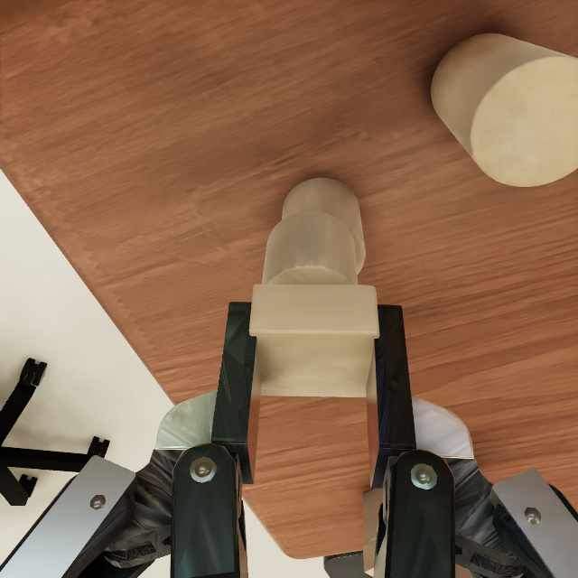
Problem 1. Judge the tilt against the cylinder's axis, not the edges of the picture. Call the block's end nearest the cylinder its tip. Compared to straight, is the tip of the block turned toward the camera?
Yes
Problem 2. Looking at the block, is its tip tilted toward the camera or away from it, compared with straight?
toward
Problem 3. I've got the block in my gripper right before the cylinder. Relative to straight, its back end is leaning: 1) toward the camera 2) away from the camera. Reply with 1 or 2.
2
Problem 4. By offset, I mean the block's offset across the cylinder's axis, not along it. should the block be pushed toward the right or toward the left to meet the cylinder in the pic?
toward the left
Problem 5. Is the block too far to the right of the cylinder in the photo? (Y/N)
Y
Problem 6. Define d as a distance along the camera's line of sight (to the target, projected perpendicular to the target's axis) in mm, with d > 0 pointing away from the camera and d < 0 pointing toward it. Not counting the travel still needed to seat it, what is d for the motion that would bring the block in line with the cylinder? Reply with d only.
8.1
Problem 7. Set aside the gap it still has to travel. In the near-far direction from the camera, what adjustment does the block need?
Move it farther from the camera.
